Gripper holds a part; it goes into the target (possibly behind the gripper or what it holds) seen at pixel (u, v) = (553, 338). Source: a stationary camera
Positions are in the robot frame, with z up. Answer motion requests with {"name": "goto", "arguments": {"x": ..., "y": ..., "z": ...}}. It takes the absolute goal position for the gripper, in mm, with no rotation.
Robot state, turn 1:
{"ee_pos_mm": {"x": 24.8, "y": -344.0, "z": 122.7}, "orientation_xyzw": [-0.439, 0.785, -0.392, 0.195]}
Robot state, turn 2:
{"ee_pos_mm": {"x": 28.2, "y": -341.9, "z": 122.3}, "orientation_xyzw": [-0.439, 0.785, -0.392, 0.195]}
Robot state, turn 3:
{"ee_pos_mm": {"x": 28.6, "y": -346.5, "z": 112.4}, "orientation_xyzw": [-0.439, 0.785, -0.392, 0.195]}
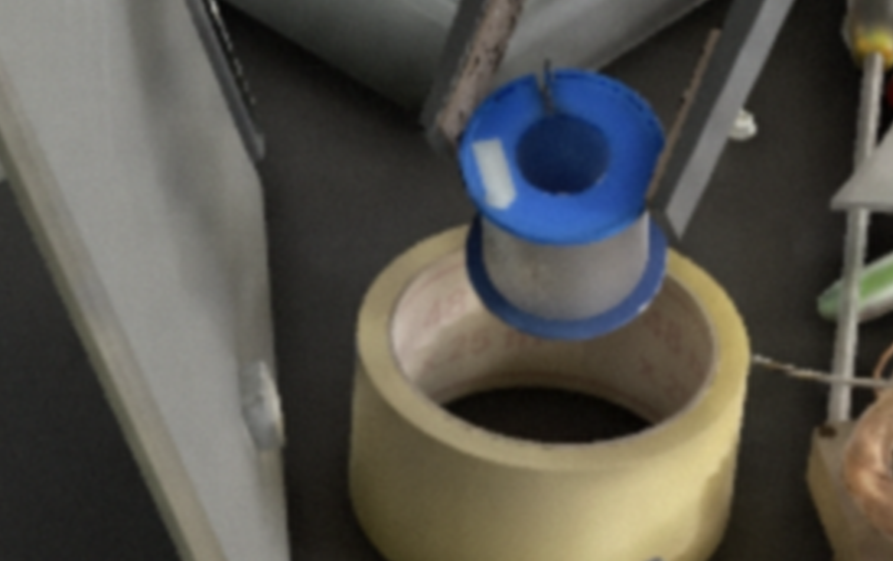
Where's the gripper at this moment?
{"x": 28.6, "y": -346.5, "z": 112.4}
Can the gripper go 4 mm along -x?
{"name": "goto", "arguments": {"x": 24.6, "y": -346.5, "z": 112.4}}
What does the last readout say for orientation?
[-0.439, 0.785, -0.392, 0.195]
